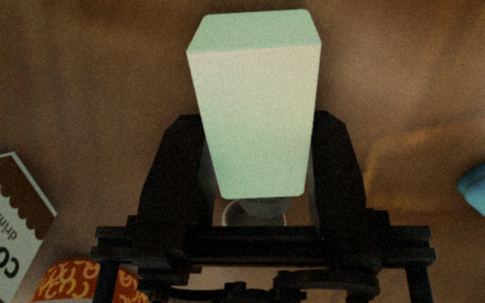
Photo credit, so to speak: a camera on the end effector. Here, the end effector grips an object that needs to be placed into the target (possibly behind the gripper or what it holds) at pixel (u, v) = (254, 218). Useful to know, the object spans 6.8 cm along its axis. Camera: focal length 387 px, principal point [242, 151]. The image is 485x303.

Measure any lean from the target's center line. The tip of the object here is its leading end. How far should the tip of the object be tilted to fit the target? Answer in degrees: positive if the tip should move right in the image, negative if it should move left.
-9°

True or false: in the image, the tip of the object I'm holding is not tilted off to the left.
True

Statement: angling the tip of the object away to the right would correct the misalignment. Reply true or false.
false

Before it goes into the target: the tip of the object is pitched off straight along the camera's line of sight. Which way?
Toward the lens

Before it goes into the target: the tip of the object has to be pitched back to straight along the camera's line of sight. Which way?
Away from the lens

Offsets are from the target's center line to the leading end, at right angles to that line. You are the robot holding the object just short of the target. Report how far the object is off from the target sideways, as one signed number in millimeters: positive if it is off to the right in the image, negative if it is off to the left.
+3 mm

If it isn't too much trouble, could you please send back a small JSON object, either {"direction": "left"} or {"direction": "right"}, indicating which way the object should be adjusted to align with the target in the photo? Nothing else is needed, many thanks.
{"direction": "left"}

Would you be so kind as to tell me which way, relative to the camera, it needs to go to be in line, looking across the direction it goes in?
Away from the camera

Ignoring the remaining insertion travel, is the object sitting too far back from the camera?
No.
